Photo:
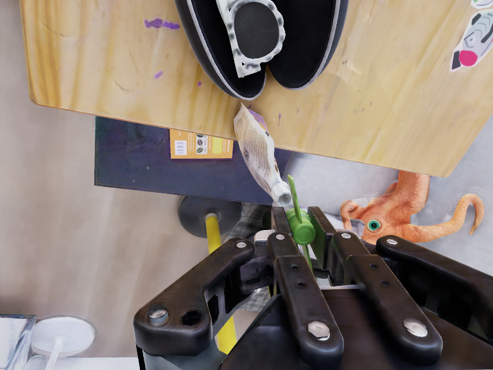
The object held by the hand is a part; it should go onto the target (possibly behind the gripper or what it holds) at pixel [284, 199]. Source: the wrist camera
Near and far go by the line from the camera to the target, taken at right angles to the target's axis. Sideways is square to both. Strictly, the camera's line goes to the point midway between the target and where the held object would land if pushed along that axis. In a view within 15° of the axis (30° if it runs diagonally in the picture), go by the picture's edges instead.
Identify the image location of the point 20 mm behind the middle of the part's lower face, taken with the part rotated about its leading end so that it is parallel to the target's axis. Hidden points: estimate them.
(308, 243)
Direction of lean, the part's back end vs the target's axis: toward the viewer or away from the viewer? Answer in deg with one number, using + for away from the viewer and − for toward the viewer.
-18
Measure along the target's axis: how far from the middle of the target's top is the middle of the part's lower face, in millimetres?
23 mm
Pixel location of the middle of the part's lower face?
(295, 221)
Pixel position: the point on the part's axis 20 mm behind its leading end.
(305, 235)
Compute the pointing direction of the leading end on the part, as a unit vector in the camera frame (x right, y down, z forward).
[-0.10, -0.24, 0.97]
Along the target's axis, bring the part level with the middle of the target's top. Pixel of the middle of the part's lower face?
(282, 201)
